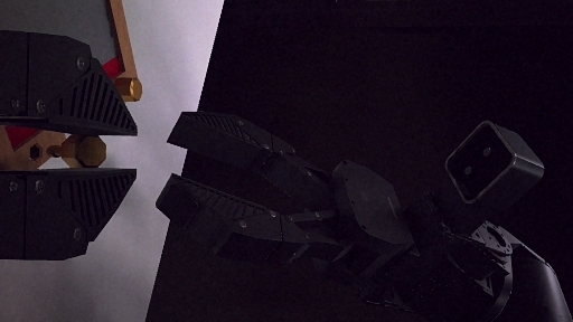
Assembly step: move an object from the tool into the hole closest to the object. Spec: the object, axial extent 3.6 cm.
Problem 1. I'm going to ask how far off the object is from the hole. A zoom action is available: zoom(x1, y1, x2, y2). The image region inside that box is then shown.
zoom(0, 100, 130, 230)
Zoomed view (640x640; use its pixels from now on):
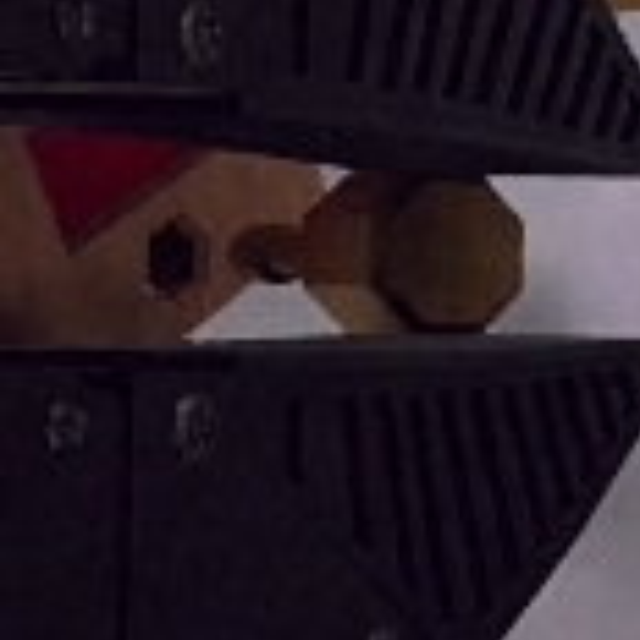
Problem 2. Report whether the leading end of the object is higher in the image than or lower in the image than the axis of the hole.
Higher
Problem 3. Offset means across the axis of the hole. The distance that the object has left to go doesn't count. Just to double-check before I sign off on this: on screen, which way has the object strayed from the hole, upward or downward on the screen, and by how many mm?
Upward, 1.0 mm
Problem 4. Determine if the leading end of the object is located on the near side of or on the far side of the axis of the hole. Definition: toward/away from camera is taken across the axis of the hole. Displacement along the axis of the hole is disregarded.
Near side
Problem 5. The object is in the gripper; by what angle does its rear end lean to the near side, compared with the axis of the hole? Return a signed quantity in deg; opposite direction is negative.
26
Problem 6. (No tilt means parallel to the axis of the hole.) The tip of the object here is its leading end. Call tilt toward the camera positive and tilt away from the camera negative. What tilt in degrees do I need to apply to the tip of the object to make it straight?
+26°
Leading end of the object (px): (238, 253)
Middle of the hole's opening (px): (179, 261)
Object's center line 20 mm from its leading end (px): (352, 253)
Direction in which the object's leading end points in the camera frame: [-0.82, -0.01, 0.57]
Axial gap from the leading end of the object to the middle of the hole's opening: 7.8 mm
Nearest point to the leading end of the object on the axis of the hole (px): (251, 264)
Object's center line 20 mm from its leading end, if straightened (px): (426, 260)
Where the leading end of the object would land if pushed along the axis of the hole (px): (165, 251)
